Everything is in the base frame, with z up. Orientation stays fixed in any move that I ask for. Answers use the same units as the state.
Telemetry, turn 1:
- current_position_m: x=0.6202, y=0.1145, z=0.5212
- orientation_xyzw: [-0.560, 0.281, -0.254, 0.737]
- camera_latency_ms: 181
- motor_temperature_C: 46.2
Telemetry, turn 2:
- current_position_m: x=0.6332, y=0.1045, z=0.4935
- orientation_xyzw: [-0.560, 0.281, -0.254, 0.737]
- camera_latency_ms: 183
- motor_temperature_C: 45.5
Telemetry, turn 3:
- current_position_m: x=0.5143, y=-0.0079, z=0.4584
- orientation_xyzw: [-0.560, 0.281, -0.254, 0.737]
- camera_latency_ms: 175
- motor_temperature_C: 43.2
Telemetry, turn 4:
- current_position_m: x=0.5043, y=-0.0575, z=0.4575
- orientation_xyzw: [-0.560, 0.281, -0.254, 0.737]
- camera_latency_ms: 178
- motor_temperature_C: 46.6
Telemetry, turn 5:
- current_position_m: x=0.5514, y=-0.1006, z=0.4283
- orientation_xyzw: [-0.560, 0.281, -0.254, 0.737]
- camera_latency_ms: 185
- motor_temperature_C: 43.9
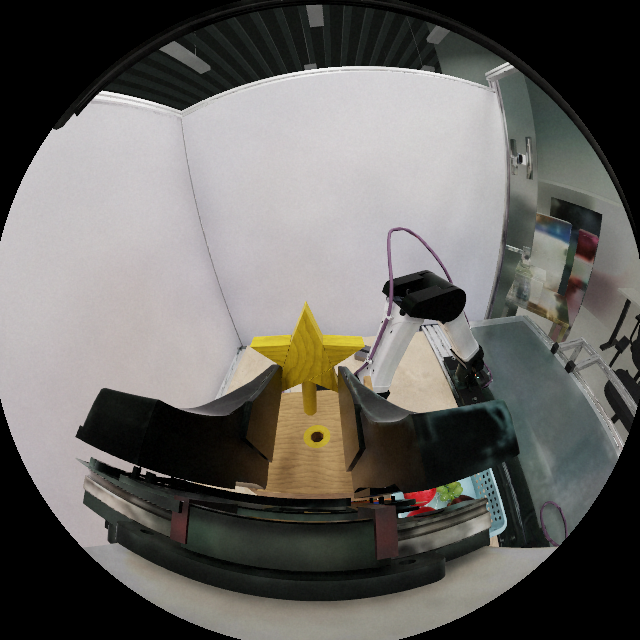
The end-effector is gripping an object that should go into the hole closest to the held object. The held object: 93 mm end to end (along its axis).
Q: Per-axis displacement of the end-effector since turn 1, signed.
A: x=-0.0688, y=-0.2151, z=-0.0929
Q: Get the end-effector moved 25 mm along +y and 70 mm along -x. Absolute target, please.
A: x=0.4814, y=-0.0756, z=0.4283
